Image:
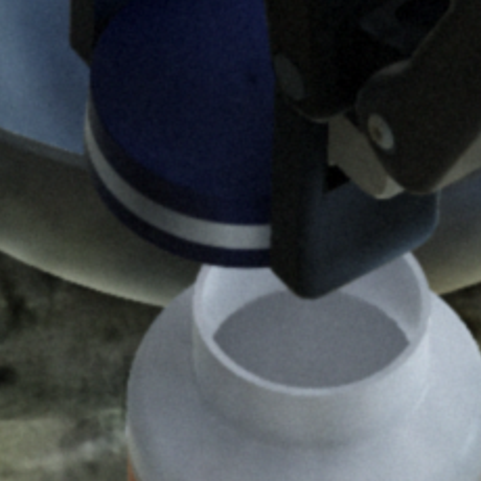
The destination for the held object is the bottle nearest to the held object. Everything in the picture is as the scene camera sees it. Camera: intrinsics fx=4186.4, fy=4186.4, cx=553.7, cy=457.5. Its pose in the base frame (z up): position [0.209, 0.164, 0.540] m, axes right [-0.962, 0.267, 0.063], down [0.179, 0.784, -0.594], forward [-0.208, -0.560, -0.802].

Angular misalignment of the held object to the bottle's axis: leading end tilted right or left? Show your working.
Leading end at [241, 148]
10 mm back along its center line: [244, 96]
If it were straight, that would be at [242, 96]
The difference has a component of 2.4 px right
At about 7.99 px/mm, that's 2.4 / 7.99 = 0.3 mm
Its tail end leans asin(0.3 / 10) = 2° that way, so its leading end points left
Final answer: left
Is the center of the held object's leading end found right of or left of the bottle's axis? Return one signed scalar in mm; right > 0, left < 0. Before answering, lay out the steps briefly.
Leading end at [241, 148], bottle at [312, 301]
Gap along the axis ≈ 29.3 mm
Pushed straight on, it lands at [241, 292]
Its miss has a component of 71.1 px left
Scale that way ≈ 7.53 px/mm
Offset = 71.1 / 7.53 = 9.4 mm
Final answer: -9.4
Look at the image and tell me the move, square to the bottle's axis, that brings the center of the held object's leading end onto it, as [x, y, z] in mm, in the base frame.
[-8.9, 3.5, 0.0]
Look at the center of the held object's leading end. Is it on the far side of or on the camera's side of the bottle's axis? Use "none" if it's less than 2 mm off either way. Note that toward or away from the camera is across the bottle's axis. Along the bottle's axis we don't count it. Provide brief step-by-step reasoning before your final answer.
Leading end at [241, 148], bottle at [312, 301]
Gap along the axis ≈ 29.3 mm
Pushed straight on, it lands at [241, 292]
Its miss has a component of 7.4 px away from the camera
Scale that way ≈ 5.87 px/mm
Offset = 7.4 / 5.87 = 1.3 mm
Final answer: none
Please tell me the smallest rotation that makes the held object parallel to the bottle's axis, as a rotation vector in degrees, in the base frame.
[0, 2, 0]
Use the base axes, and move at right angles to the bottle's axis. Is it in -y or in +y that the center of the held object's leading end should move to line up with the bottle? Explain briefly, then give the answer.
Move right ≈ 9.4 mm, along [-0.97, 0.24, 0.00]
Move away from the camera ≈ -1.3 mm, along [-0.24, -0.97, 0.00]
y: 9.4 × 0.24 + -1.3 × -0.97 = 3.5 mm
Final answer: +y
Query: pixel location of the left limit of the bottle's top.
[191, 299]
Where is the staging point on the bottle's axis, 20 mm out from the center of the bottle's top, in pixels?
[314, 204]
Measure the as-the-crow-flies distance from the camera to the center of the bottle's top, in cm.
55.8 cm
